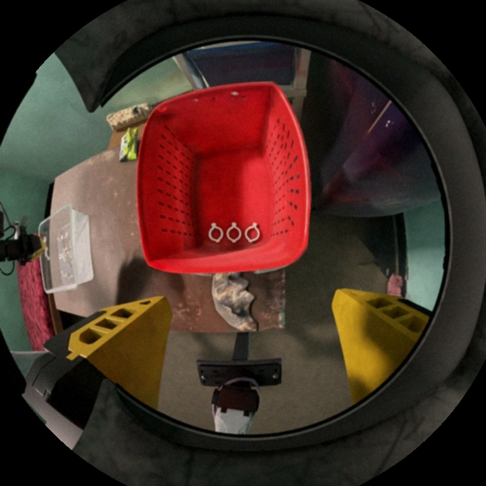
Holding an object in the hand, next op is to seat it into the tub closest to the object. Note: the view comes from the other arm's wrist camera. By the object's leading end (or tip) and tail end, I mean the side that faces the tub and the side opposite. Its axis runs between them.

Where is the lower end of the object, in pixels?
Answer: (46, 248)
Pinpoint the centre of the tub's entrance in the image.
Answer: (53, 251)
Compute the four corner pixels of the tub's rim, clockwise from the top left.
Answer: (39, 225), (69, 203), (77, 285), (45, 291)
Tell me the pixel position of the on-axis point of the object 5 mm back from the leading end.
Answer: (45, 248)
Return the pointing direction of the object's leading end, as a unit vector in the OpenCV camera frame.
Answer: [0.10, -0.02, 0.99]
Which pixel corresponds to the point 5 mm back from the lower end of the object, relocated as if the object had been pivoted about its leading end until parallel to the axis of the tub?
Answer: (45, 248)
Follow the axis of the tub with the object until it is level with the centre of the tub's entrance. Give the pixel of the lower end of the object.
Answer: (48, 248)
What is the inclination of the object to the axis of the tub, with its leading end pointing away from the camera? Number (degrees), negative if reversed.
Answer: -2.8
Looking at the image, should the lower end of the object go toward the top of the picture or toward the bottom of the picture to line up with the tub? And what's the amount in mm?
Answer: Unclear from this view: somewhere between 0.0 mm and 13.0 mm down. A closer look or another angle would help.
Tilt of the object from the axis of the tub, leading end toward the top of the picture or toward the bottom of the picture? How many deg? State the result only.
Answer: 2.5° up
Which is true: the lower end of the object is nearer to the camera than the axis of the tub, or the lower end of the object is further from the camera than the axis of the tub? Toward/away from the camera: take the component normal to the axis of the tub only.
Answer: further
